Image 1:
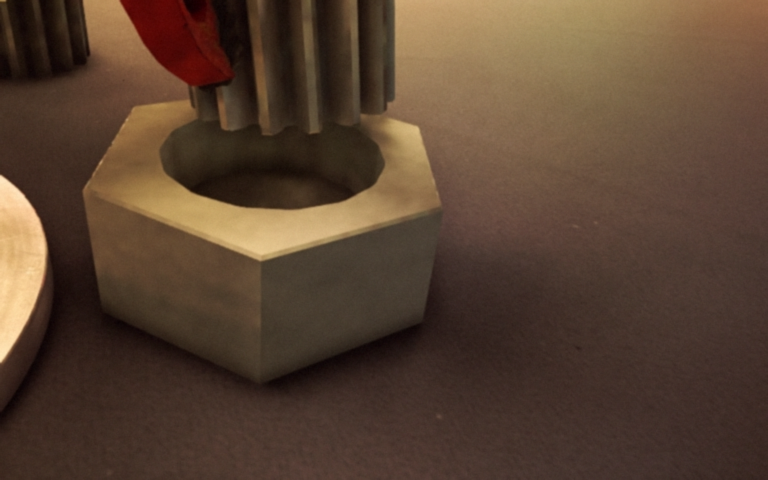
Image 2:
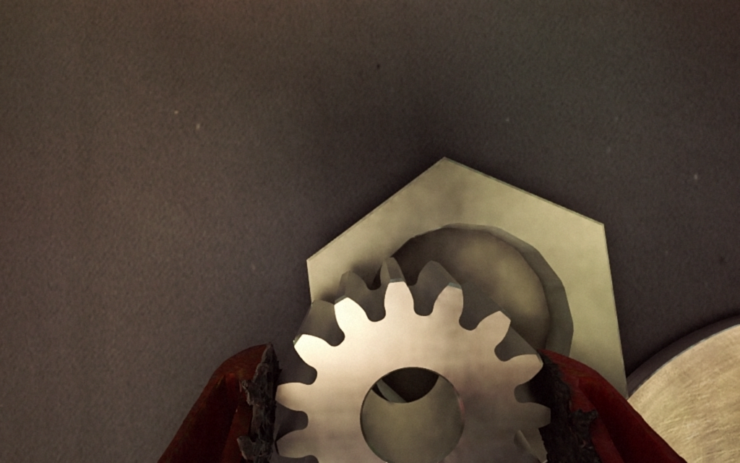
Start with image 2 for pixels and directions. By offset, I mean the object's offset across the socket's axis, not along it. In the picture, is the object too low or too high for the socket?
It's too low in the picture.
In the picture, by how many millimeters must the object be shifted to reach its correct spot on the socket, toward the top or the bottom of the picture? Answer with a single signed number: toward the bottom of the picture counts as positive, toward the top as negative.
-6.3 mm
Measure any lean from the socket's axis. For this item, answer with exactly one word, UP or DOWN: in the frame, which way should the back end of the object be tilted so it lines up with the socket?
UP
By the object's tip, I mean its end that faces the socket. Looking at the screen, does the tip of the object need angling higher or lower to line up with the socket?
Lower
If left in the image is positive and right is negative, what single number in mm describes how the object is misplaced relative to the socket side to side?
+13.7 mm
